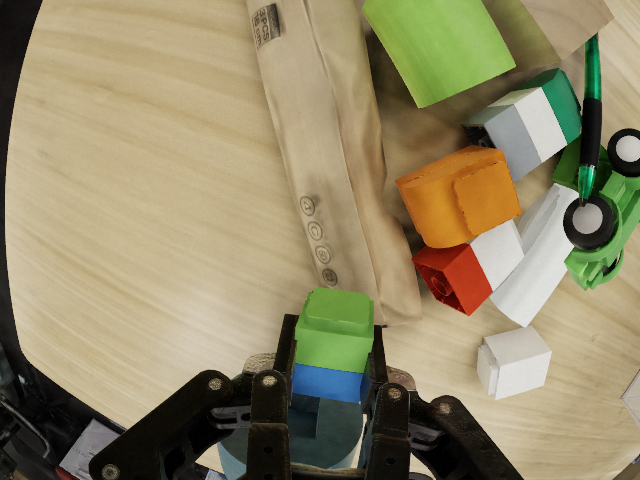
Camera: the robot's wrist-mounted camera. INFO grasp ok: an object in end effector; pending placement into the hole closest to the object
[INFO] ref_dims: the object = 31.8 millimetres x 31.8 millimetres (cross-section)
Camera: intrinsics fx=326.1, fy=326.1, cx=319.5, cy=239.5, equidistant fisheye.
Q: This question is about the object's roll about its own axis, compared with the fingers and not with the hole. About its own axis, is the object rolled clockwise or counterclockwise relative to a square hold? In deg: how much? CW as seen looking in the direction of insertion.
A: clockwise, 5°
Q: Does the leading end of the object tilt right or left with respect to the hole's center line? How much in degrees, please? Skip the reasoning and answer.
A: right, 1°
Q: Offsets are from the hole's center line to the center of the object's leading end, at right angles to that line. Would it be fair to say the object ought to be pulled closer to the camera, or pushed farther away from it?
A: pulled
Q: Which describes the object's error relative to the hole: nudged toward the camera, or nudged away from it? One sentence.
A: It's nudged away from the camera.
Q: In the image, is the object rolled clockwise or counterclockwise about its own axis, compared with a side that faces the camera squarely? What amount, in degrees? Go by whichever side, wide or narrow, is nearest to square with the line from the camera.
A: clockwise, 2°
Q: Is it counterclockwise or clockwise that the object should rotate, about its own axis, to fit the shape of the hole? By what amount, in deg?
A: counterclockwise, 5°
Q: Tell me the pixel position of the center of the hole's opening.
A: (288, 411)
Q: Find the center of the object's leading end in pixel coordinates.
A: (329, 376)
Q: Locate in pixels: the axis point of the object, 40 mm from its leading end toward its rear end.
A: (338, 309)
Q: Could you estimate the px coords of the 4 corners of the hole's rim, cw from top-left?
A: (263, 386), (320, 393), (316, 438), (251, 429)
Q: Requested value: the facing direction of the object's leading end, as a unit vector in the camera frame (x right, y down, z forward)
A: [-0.08, 0.94, 0.33]
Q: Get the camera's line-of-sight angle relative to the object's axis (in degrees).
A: 47°
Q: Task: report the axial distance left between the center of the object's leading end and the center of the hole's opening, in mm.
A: 23.2 mm
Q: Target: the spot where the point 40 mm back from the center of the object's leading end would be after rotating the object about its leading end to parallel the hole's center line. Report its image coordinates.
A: (339, 309)
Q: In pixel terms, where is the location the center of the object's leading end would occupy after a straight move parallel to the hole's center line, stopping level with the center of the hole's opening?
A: (324, 406)
